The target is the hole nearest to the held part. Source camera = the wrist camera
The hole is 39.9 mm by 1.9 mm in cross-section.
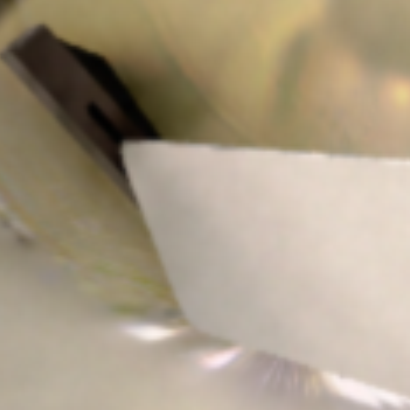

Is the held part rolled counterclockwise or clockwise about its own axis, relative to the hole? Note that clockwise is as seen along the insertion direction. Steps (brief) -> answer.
Across its leading end, its midline runs from (121, 153) to (183, 311)
Matched to the hole, that would run from (95, 169) to (208, 295)
So it's rolled about 20° clockwise
Answer: clockwise
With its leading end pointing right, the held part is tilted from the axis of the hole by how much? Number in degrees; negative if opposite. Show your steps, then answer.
Leading end at (153, 233)
50 mm back along its center line: (238, 252)
If it were straight, that would be at (218, 244)
The difference has a component of 20.0 px right
At about 5.88 px/mm, that's 20.0 / 5.88 = 3.4 mm
Its back end leans asin(3.4 / 50) = 4° that way, so its leading end points left
Answer: -4
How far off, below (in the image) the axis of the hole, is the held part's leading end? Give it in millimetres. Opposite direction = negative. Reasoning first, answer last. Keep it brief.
Leading end at (153, 233), hole at (159, 183)
Gap along the axis ≈ 4.2 mm
Pushed straight in, it lands at (148, 232)
Its miss has a component of 48.6 px down in the image
Scale that way ≈ 5.17 px/mm
Offset = 48.6 / 5.17 = 9.4 mm
Answer: 9.4
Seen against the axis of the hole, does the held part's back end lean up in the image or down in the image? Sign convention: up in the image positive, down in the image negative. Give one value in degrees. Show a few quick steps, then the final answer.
Leading end at (153, 233)
50 mm back along its center line: (238, 252)
If it were straight, that would be at (218, 244)
The difference has a component of 7.9 px down in the image
At about 5.85 px/mm, that's 7.9 / 5.85 = 1.4 mm
Its back end leans asin(1.4 / 50) = 2° that way, so its leading end points up in the image
Answer: -2
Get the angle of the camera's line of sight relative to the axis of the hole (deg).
13
